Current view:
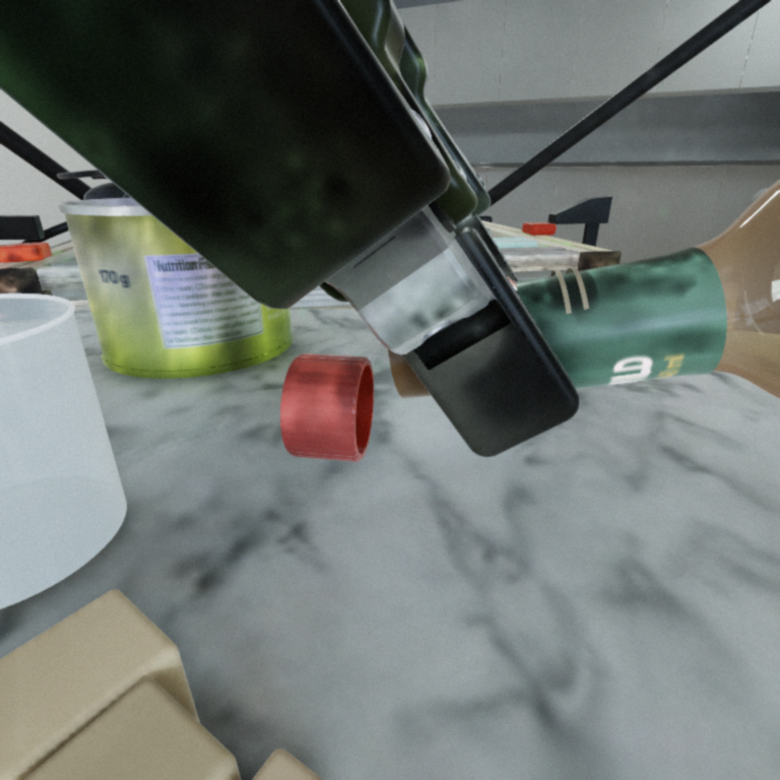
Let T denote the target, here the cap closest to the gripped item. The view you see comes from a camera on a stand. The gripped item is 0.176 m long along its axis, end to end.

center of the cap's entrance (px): (364, 409)
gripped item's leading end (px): (397, 355)
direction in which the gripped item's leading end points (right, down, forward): [-0.96, 0.13, 0.23]
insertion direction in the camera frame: [-0.99, -0.06, 0.14]
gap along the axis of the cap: 7.1 mm
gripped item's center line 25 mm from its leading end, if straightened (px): (514, 361)
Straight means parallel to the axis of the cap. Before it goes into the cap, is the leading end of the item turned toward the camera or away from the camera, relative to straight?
away
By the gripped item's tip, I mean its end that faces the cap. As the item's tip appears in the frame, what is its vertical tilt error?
Tip tilted down
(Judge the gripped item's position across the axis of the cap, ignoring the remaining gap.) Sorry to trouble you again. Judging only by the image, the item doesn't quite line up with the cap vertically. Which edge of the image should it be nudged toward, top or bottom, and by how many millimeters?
Bottom, 12.3 mm
